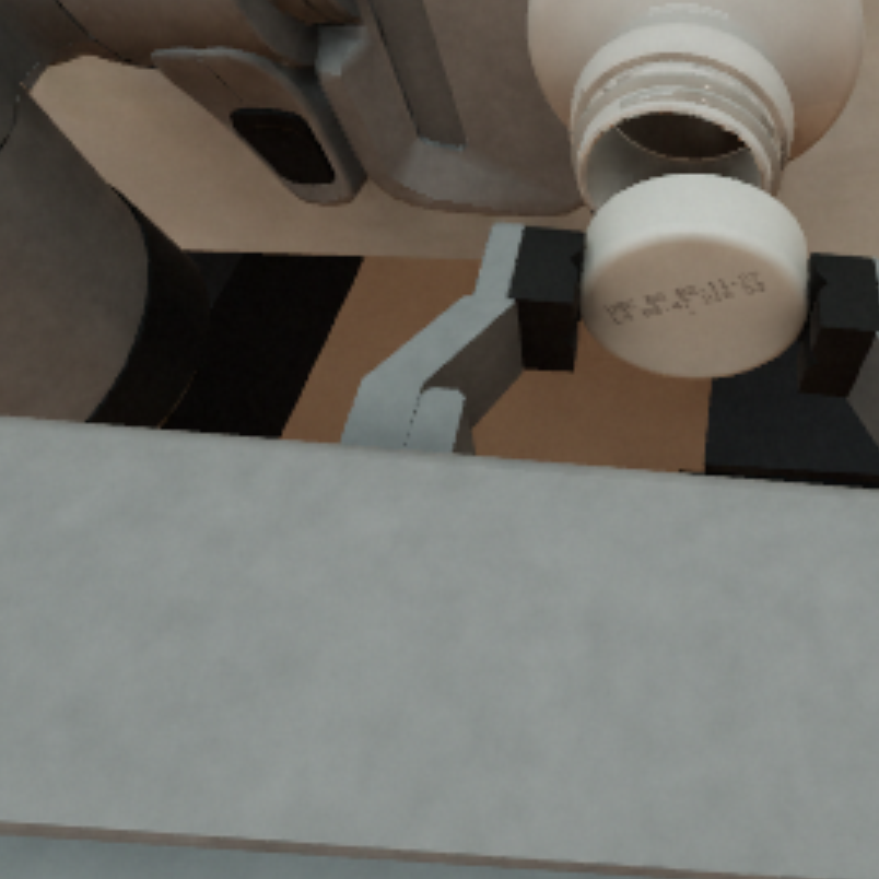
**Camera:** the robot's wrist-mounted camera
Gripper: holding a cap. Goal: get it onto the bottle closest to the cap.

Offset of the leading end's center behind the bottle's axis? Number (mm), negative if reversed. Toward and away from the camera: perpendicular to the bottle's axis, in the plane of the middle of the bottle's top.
10

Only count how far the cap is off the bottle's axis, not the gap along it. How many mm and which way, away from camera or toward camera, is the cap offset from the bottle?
10 mm away from the camera.

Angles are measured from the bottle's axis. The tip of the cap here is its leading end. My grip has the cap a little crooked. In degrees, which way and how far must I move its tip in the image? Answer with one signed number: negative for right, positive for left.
-3°

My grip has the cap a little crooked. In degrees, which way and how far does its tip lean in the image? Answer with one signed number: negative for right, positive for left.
3°

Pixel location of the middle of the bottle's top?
(672, 186)

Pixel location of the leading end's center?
(694, 258)

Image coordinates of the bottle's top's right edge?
(770, 200)

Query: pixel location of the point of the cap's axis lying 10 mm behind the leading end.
(692, 301)

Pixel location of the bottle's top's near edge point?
(681, 105)

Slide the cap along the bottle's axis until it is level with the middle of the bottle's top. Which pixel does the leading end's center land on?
(697, 234)

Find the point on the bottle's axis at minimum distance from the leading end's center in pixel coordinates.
(668, 210)

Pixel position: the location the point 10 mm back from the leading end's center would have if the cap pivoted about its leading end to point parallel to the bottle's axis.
(689, 301)
